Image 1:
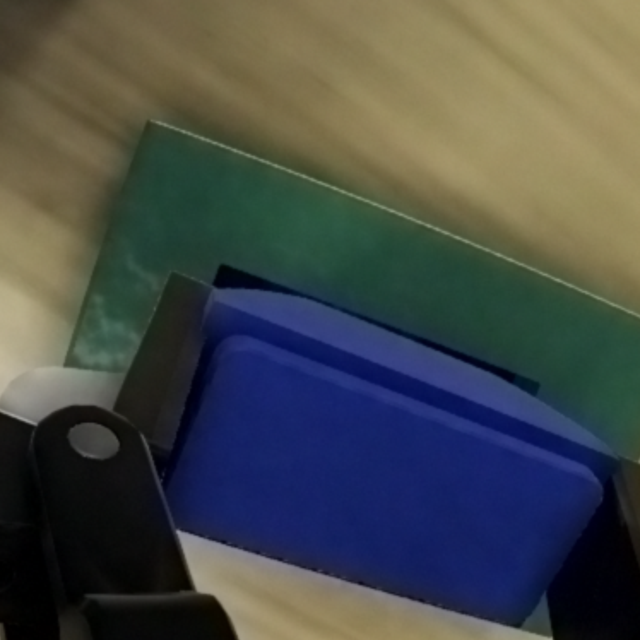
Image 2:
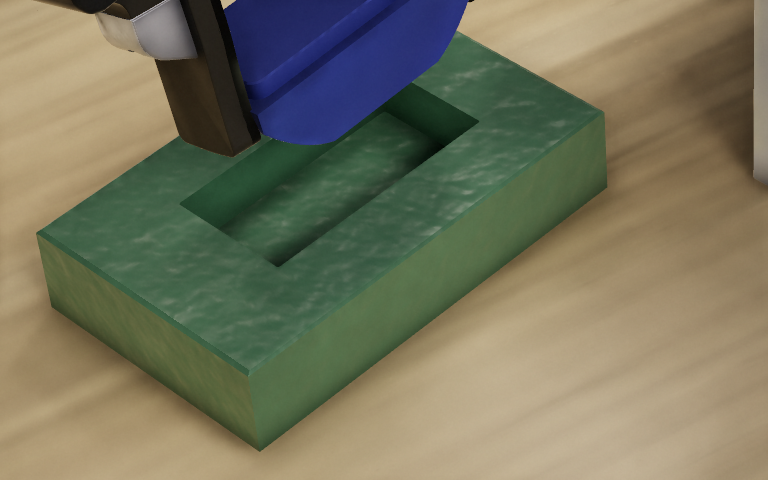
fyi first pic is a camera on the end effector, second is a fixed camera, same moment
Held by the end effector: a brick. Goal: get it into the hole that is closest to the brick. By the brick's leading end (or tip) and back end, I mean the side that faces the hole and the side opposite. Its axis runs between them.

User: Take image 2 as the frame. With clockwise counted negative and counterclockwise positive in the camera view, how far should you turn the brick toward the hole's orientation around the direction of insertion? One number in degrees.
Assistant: +3°

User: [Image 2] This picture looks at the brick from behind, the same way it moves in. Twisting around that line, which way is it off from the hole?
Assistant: Clockwise.

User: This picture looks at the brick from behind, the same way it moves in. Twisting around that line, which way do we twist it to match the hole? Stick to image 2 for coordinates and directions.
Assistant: Counterclockwise.

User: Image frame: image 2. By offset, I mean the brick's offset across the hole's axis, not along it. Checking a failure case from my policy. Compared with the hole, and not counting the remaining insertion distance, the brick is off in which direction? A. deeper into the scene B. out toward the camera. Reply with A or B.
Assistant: B

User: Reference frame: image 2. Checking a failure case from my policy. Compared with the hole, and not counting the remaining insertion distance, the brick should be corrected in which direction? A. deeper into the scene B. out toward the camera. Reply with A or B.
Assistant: A

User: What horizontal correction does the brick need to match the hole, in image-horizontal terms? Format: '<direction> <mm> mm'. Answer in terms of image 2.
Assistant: left 4.3 mm

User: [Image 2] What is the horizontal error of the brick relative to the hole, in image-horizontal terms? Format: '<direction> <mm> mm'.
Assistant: right 4.3 mm

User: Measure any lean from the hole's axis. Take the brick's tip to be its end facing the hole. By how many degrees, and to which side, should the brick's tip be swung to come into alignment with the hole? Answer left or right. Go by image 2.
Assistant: 8 degrees, left

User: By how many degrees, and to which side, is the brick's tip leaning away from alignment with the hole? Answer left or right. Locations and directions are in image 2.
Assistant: 8 degrees, right
